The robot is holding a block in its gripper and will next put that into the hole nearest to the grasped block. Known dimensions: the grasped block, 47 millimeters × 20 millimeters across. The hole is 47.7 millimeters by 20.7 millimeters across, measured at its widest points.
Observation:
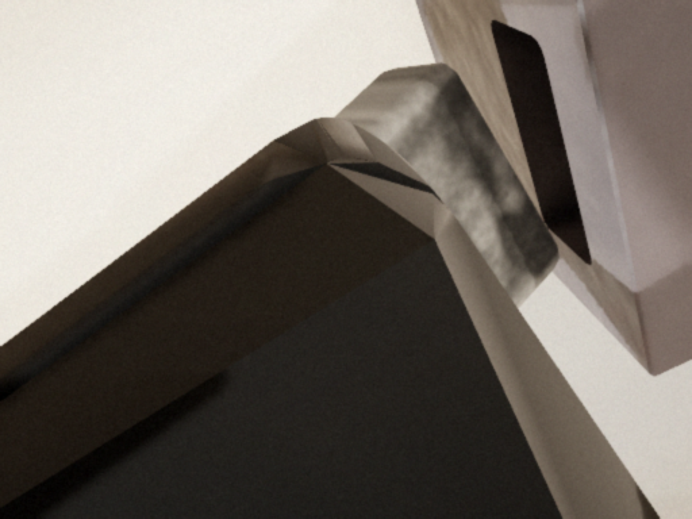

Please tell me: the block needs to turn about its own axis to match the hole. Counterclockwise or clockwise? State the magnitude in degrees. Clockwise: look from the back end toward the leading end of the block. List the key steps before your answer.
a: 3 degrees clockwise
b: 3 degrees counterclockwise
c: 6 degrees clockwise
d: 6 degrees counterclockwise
Across its leading end, its midline runs from (421, 60) to (533, 246)
Matched to the hole, that would run from (429, 60) to (524, 244)
So it's rolled about 6° counterclockwise
Final answer: c
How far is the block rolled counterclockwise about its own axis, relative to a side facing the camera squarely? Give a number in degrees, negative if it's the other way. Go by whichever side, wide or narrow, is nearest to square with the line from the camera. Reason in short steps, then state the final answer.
Across its leading end, its midline runs from (421, 60) to (533, 246)
Square to the camera, that would run from (395, 78) to (569, 245)
So it's rolled about 30° clockwise
Final answer: -30
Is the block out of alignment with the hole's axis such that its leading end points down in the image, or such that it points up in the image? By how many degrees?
Up, 19 degrees
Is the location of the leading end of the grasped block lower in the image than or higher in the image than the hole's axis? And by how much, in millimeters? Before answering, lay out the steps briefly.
Leading end at (481, 161), hole at (542, 147)
Gap along the axis ≈ 11.5 mm
Pushed straight in, it lands at (537, 134)
Its miss has a component of 13.8 px up in the image
Scale that way ≈ 5.33 px/mm
Offset = 13.8 / 5.33 = 2.6 mm
Final answer: Higher, 2.6 mm
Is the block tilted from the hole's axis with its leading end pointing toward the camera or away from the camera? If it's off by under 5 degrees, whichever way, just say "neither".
Away
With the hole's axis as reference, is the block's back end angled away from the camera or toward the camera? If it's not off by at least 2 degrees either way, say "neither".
Toward
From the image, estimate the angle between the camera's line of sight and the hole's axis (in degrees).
72 degrees
